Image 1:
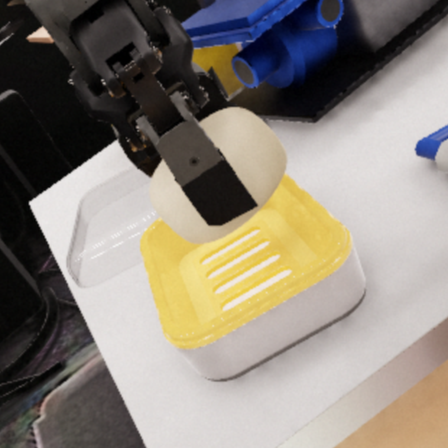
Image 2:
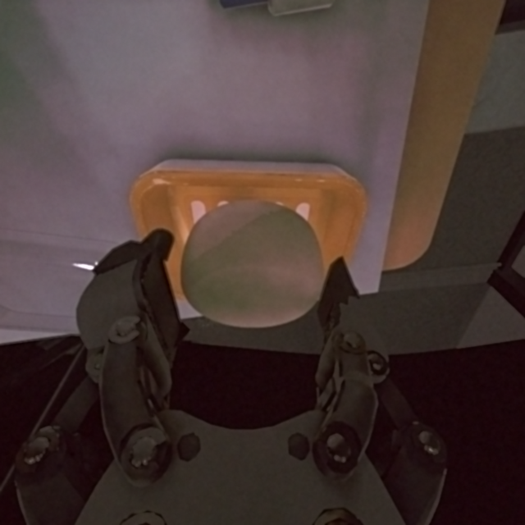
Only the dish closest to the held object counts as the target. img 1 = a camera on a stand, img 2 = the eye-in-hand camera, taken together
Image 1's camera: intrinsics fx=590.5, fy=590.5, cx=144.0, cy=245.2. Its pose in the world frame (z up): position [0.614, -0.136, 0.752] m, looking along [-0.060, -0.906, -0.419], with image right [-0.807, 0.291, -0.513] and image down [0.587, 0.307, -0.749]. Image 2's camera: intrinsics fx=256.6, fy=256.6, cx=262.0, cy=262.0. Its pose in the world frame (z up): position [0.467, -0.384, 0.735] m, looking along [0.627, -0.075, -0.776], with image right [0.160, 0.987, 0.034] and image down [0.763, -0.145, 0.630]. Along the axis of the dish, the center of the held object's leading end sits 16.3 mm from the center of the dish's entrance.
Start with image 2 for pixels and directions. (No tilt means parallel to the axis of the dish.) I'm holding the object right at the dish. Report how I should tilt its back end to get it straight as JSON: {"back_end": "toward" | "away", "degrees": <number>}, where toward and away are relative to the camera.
{"back_end": "toward", "degrees": 13}
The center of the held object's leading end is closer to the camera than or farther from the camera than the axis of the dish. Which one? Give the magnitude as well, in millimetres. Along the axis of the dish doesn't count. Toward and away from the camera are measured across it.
closer, 15 mm
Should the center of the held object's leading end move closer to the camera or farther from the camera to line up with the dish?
farther
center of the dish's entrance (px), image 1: [224, 234]
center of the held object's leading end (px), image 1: [235, 195]
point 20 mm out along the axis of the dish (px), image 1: [205, 204]
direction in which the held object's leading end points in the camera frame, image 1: [0.69, 0.62, 0.37]
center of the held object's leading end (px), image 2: [253, 247]
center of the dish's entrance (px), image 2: [250, 251]
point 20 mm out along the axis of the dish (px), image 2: [250, 272]
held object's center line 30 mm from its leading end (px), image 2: [252, 296]
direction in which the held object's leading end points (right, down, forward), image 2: [-0.01, -0.79, 0.62]
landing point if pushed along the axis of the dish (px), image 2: [253, 230]
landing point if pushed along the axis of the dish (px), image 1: [249, 220]
